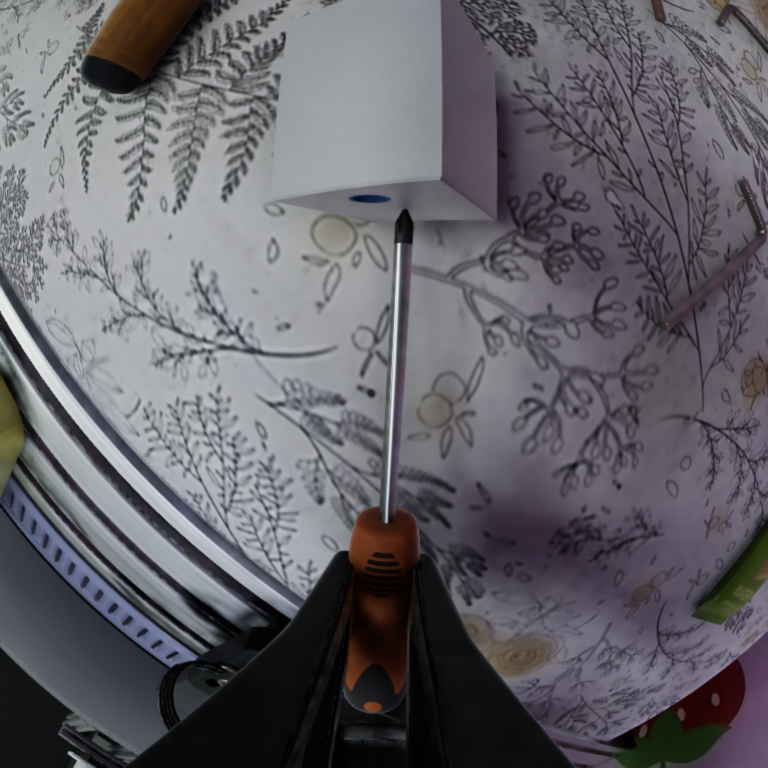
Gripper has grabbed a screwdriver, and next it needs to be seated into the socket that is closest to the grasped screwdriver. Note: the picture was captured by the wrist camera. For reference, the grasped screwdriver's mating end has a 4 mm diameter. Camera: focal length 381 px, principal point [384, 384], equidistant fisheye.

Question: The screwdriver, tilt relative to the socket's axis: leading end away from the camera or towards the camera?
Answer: Away
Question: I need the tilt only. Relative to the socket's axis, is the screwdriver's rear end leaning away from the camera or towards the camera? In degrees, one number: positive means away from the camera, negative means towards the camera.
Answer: -3.7
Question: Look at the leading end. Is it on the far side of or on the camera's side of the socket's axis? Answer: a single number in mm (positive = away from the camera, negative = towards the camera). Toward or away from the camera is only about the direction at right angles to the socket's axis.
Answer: 8.9
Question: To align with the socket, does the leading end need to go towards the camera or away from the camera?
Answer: Towards
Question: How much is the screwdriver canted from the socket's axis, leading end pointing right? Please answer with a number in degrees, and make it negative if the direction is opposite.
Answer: 1.5
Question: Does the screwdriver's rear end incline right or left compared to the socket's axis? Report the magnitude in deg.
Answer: Left, 1.5°
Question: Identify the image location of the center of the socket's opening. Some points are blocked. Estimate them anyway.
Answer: [369, 199]
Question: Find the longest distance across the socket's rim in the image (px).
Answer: 34 px
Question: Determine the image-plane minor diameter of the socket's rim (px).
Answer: 7 px
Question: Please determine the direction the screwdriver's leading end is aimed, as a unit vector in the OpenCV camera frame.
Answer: [0.05, -0.98, -0.21]
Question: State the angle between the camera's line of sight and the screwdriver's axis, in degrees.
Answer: 75.7°
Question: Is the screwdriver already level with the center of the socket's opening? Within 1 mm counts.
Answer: Yes
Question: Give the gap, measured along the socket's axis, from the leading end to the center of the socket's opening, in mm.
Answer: 0.3 mm
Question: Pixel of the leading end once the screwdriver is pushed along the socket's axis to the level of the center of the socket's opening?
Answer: [405, 208]
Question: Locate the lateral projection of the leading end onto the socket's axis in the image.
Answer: [369, 200]
